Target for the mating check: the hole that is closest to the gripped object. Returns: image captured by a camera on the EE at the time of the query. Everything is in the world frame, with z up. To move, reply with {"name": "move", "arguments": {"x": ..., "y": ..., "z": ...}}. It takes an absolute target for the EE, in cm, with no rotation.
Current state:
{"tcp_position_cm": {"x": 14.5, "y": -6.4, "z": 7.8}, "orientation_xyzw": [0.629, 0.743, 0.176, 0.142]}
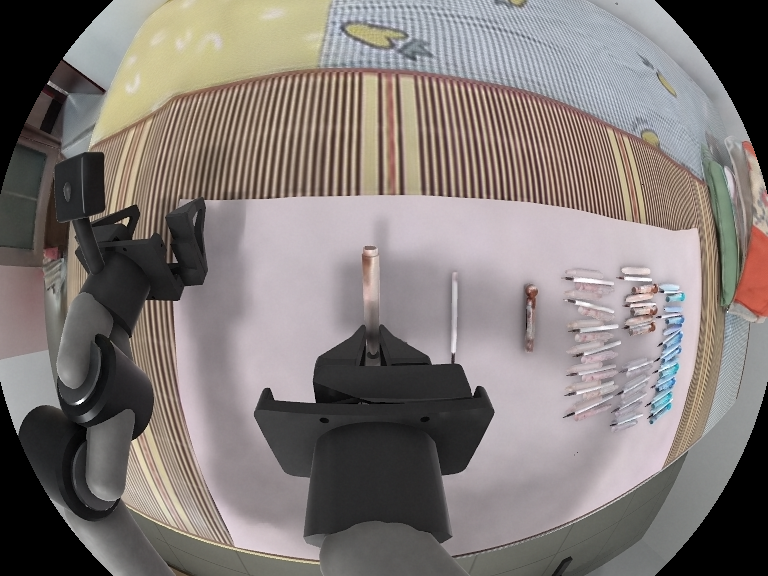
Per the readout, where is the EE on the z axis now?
7.8 cm
